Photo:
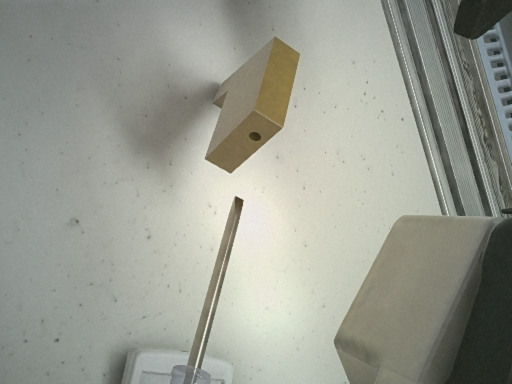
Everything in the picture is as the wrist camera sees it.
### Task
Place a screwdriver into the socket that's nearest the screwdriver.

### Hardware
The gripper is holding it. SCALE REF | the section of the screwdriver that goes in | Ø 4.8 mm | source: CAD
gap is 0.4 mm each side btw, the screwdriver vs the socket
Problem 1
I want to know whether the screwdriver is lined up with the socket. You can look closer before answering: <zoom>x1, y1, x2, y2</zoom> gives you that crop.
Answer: <zoom>130, 110, 310, 290</zoom>
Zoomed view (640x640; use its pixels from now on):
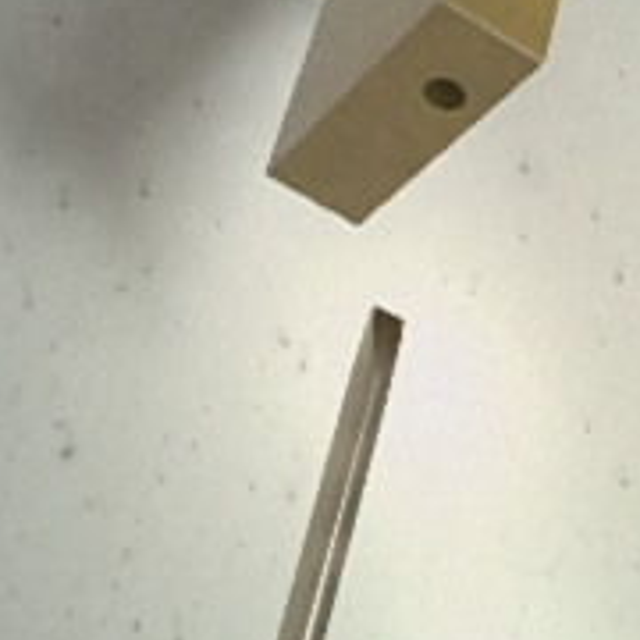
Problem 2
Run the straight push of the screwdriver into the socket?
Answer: Not yet. Shift the screwdriver 5.8 mm towards the camera. Then push it straight in.
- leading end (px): [388, 313]
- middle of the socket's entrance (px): [444, 94]
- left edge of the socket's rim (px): [422, 88]
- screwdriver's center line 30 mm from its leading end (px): [327, 539]
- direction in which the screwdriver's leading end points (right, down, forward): [0.20, -0.80, 0.57]
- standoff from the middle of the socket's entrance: 29.9 mm
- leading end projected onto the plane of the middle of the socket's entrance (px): [439, 124]
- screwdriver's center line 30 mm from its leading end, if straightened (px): [327, 539]
